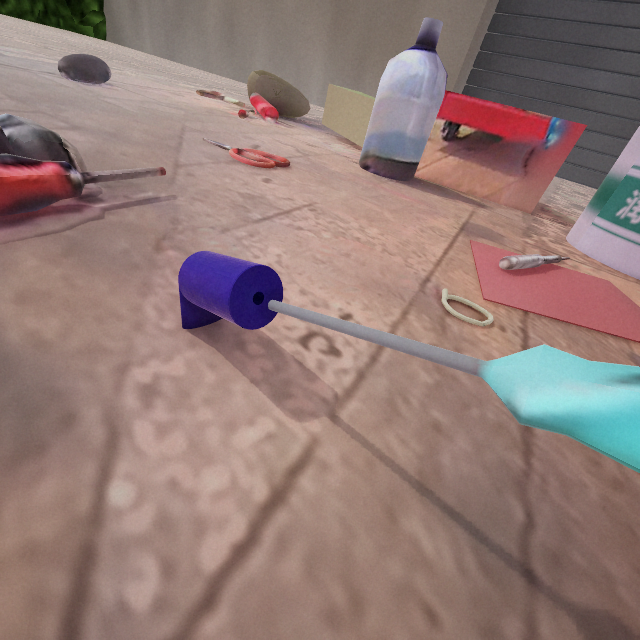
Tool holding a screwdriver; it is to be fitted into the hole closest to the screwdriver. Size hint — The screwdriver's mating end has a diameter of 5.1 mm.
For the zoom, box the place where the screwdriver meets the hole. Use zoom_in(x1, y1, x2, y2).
zoom_in(220, 230, 320, 330)
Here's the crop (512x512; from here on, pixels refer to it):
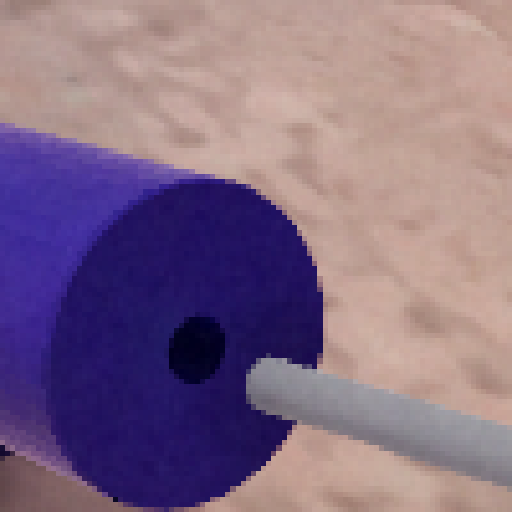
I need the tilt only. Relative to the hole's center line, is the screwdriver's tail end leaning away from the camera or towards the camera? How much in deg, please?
away, 1°
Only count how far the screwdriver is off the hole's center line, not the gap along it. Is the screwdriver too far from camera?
Yes
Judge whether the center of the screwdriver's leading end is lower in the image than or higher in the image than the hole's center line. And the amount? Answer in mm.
lower, 0.7 mm
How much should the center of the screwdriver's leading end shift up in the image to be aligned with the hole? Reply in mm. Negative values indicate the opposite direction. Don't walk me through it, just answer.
0.7
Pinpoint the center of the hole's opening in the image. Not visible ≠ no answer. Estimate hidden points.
(197, 349)
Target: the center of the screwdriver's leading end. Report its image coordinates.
(266, 383)
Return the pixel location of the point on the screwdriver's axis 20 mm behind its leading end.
(418, 430)
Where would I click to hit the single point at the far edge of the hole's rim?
(223, 359)
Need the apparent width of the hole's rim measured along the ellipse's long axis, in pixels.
70 px
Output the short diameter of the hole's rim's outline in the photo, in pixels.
55 px
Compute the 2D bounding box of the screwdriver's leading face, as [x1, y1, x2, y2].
[245, 357, 287, 410]
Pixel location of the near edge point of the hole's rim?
(170, 339)
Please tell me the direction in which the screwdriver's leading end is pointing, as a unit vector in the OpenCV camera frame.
[-0.76, -0.23, 0.60]
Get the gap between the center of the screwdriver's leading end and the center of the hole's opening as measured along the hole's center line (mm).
8.1 mm
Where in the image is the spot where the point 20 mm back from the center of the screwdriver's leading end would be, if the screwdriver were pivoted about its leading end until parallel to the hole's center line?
(412, 438)
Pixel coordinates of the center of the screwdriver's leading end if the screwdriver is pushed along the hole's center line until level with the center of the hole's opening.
(214, 364)
